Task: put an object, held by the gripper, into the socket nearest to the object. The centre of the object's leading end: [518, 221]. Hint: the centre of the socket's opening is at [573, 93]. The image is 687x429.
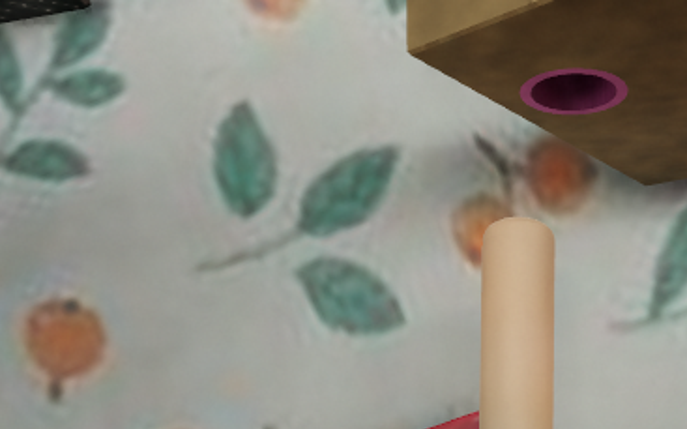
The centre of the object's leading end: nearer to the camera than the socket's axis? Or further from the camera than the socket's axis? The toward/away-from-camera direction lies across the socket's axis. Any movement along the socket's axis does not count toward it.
Nearer
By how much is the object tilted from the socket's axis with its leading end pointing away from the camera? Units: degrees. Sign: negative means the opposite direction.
7
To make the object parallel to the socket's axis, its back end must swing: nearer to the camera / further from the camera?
Further
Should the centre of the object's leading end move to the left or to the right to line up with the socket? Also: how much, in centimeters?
Right, 1.16 cm
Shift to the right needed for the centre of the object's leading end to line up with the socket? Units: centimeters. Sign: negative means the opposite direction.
1.16
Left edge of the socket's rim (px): [530, 93]
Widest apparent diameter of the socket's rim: 86 px
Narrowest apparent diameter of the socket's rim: 37 px
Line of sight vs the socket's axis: 67°
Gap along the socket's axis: 3.07 cm
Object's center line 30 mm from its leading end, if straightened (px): [518, 364]
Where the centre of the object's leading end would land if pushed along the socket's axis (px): [519, 71]
